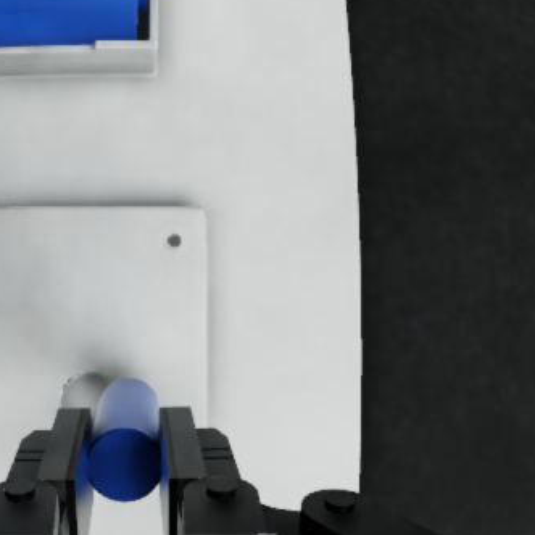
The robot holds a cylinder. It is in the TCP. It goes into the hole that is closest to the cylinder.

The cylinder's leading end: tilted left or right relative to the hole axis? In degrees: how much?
right, 1.7°
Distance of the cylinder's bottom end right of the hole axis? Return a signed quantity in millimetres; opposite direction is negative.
+11.0
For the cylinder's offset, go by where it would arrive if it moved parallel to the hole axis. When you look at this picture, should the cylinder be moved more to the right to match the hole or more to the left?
left
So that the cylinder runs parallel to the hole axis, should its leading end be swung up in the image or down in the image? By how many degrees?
down, 10.6°
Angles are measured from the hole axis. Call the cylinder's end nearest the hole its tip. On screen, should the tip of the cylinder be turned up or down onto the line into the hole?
down
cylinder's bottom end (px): (129, 406)
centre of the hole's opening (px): (89, 403)
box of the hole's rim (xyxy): [58, 372, 120, 434]
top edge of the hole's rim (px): (89, 372)
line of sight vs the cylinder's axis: 14.4°
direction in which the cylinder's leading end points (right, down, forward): [-0.04, -0.22, 0.97]
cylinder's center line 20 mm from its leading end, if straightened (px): (129, 412)
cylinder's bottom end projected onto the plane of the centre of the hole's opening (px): (129, 405)
